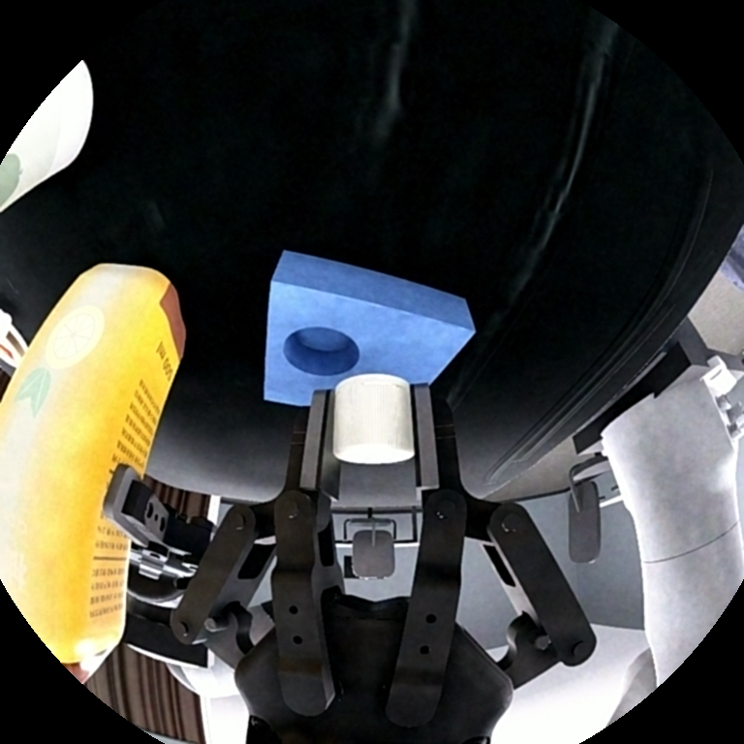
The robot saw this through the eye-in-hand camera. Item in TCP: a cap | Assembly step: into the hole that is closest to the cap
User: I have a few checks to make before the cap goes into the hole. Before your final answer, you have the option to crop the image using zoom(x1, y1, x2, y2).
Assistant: zoom(230, 220, 560, 550)
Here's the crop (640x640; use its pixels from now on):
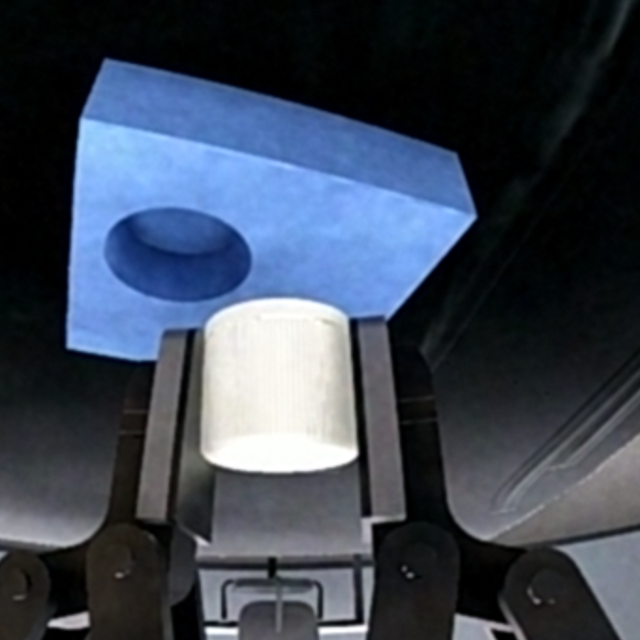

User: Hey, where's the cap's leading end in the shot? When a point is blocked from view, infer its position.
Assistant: (279, 332)

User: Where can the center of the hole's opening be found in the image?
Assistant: (177, 259)

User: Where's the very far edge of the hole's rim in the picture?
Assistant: (179, 302)

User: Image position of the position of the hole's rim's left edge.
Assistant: (103, 255)

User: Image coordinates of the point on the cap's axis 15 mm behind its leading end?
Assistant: (280, 405)

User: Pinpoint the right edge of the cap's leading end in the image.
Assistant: (351, 334)

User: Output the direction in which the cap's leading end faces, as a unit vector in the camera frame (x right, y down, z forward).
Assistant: [-0.01, -0.88, 0.47]

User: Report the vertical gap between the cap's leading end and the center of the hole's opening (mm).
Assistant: 17.2

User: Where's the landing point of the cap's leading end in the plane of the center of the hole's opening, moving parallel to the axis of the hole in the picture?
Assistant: (278, 263)

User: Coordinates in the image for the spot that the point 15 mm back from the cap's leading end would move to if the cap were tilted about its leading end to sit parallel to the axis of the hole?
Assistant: (280, 401)

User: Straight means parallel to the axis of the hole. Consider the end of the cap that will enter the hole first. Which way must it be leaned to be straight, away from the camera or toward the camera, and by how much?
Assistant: Away from the camera, 7.4°

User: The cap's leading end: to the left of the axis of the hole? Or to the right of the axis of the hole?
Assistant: right

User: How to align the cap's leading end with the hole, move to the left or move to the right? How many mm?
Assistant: 21.9 mm left

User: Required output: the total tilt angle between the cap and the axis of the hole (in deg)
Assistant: 7.4
